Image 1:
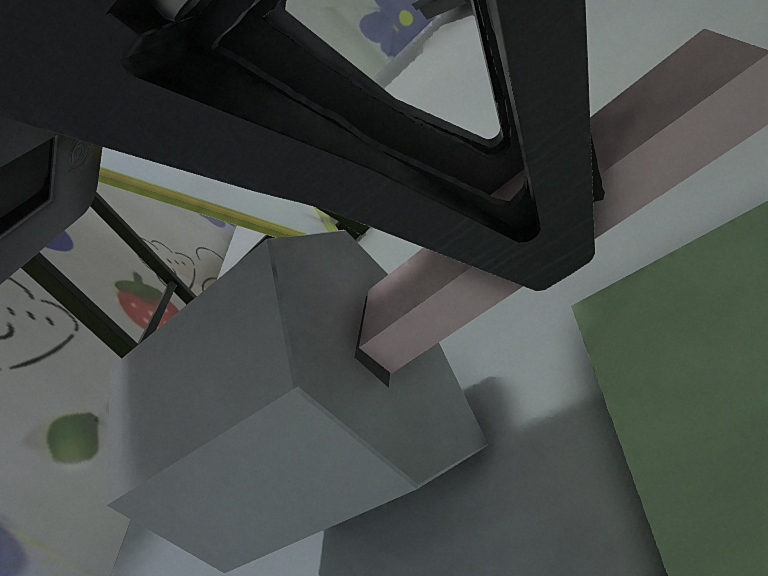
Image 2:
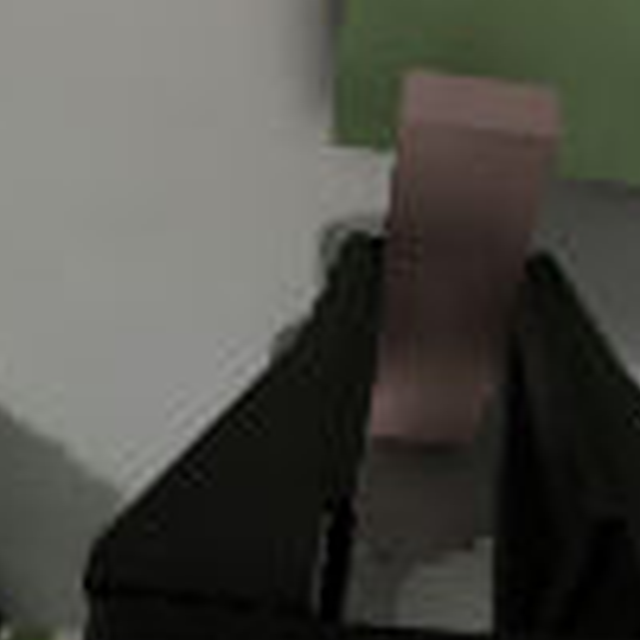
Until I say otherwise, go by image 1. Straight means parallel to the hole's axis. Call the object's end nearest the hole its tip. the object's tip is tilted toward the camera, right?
no
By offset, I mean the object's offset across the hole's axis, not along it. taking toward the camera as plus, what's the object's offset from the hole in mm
+1.1 mm
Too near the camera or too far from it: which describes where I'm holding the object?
Too near the camera.
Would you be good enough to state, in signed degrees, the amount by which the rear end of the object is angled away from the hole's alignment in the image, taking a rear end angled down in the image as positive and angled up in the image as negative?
-3°
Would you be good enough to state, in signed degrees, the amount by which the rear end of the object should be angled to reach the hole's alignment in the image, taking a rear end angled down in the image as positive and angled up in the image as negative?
+3°
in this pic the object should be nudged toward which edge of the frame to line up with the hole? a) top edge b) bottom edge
b
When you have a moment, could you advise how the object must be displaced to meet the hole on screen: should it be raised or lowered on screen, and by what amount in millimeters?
Lowered, 1.4 mm
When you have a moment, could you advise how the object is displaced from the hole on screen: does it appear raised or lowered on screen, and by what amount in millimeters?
Raised, 1.4 mm
